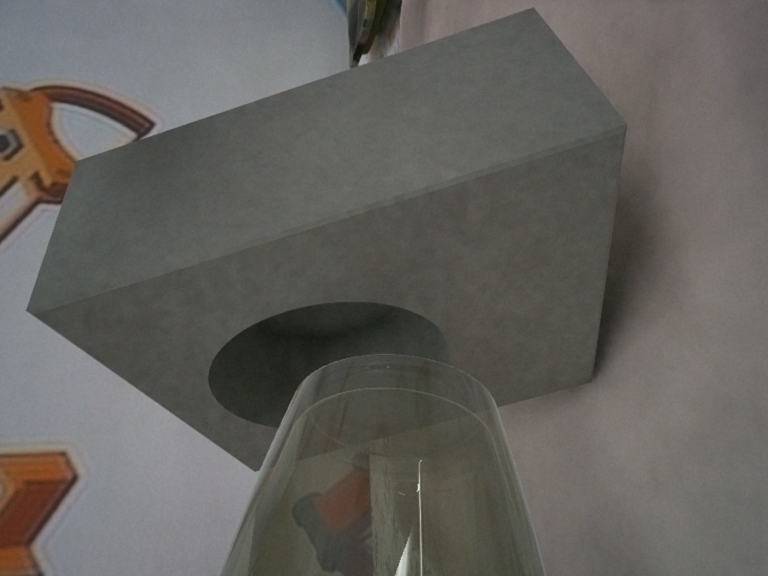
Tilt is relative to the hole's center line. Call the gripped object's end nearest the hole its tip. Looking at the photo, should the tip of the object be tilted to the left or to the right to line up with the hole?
To the left.
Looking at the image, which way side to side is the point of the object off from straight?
Right
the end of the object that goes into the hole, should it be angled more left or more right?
left
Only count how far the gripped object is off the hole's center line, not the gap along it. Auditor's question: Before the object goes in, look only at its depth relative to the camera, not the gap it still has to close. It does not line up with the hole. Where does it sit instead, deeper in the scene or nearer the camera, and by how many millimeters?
Nearer the camera, 5.6 mm
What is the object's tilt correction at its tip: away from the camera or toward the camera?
The tip needs 5° toward the camera.
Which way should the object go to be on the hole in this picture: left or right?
left
